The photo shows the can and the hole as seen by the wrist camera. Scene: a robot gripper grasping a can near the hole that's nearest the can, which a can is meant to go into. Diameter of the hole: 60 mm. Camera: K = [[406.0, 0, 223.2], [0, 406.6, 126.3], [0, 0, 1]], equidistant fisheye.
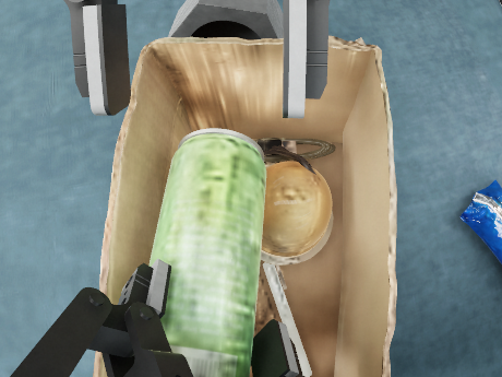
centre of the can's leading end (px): (220, 155)
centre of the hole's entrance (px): (226, 53)
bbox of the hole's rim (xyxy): [187, 20, 265, 82]
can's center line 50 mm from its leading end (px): (209, 230)
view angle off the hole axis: 39°
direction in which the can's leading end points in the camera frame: [0.11, -0.77, 0.62]
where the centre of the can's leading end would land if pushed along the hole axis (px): (236, 59)
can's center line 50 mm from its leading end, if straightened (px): (208, 229)
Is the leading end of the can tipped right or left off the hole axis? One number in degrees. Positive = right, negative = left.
-1
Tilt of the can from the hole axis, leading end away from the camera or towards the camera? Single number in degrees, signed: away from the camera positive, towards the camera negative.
-2
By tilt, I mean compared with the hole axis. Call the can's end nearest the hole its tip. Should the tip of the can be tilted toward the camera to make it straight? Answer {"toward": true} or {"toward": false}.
{"toward": false}
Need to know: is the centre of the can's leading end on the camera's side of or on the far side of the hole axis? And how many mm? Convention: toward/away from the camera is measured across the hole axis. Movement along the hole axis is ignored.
far side, 4.3 mm
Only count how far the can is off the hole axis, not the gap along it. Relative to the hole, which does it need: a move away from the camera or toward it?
toward
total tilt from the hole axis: 3°
